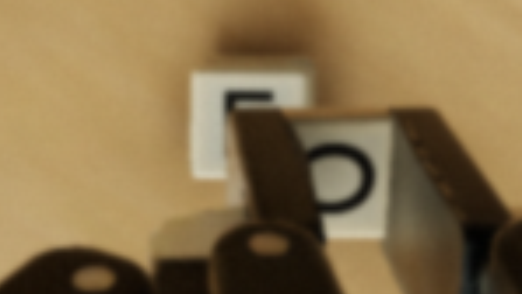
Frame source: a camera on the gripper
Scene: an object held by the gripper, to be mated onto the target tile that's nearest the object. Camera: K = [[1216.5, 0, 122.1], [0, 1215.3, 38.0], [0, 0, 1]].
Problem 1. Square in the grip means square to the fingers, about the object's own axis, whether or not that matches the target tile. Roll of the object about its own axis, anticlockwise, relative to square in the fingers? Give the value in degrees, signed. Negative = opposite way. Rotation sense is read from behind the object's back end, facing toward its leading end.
-0.4
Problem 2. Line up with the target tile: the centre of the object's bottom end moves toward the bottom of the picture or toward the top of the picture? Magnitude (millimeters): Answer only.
0.5 mm down
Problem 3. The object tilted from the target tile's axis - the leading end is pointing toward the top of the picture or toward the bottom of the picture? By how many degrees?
Can't tell exactly from this view: somewhere between 17.0° up and 12.0° down. A closer look or another angle would help.
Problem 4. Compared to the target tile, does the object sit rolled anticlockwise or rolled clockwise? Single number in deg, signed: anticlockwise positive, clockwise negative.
-0.3
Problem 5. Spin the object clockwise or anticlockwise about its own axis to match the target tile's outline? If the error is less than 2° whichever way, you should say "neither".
neither
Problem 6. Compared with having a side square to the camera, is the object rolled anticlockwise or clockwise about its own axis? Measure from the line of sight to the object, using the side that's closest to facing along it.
Clockwise
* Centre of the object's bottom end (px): (327, 166)
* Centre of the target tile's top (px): (249, 124)
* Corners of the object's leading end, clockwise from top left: (263, 105), (398, 104), (388, 225), (258, 226)
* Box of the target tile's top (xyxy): [190, 66, 309, 182]
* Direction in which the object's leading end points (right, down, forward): [-0.02, -0.33, 0.94]
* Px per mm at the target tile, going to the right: 6.2
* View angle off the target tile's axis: 14.3°
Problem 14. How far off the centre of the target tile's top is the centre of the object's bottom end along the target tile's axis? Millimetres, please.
Unclear when looking along the axis: roughly 20 to 41 mm. A look from the side would settle it.
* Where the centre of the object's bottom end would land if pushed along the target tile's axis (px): (312, 123)
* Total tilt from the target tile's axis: 10.5°
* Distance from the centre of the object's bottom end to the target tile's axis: 10.1 mm
